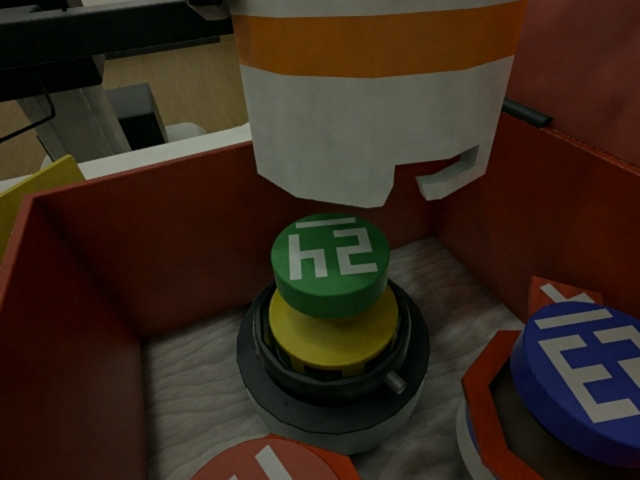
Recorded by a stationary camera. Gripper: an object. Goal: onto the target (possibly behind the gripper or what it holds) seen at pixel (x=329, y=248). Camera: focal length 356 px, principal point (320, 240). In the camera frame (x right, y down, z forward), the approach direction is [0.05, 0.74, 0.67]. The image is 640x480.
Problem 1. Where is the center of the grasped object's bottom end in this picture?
(367, 148)
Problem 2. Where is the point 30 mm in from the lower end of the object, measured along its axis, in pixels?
(371, 26)
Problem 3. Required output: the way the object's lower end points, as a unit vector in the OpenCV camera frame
[0.05, 0.80, 0.60]
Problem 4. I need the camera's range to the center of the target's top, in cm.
9.9 cm
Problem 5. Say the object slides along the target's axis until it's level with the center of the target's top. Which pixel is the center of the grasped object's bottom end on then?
(365, 202)
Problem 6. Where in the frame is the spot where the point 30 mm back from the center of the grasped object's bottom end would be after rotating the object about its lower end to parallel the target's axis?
(371, 28)
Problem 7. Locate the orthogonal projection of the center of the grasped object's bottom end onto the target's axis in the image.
(327, 192)
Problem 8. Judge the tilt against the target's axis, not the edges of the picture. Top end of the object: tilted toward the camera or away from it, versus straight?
Away
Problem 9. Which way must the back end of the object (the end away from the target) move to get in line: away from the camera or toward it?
Toward it
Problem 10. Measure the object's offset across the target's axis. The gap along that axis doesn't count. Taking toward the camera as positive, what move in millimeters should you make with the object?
21.1 mm
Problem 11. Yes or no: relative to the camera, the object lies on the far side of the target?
Yes
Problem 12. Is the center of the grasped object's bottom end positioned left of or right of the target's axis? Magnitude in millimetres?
Right, 10.5 mm
